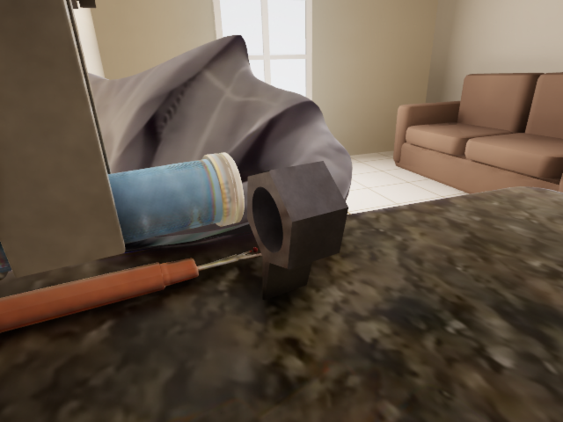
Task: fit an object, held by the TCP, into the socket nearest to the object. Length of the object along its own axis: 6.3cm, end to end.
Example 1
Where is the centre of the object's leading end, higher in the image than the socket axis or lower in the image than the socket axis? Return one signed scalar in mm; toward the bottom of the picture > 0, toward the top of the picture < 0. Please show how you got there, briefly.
Leading end at [231, 187], socket at [266, 220]
Gap along the axis ≈ 11.8 mm
Pushed straight in, it lands at [268, 180]
Its miss has a component of 38.0 px toward the top of the picture
Scale that way ≈ 3.19 px/mm
Offset = 38.0 / 3.19 = 11.9 mm
So: -11.9
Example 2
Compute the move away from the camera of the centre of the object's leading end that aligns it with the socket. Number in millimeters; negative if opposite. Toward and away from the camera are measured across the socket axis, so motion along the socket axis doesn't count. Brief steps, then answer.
Leading end at [231, 187], socket at [266, 220]
Gap along the axis ≈ 11.8 mm
Pushed straight in, it lands at [268, 180]
Its miss has a component of 10.5 px nearer to the camera
Scale that way ≈ 1.3 px/mm
Offset = 10.5 / 1.3 = 8.1 mm
So: +8.1
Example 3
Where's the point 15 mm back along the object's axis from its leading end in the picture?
[178, 197]
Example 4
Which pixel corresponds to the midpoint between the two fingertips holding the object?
[74, 232]
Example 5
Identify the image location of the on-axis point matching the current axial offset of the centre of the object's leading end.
[232, 228]
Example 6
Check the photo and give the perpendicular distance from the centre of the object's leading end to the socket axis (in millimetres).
14.4 mm
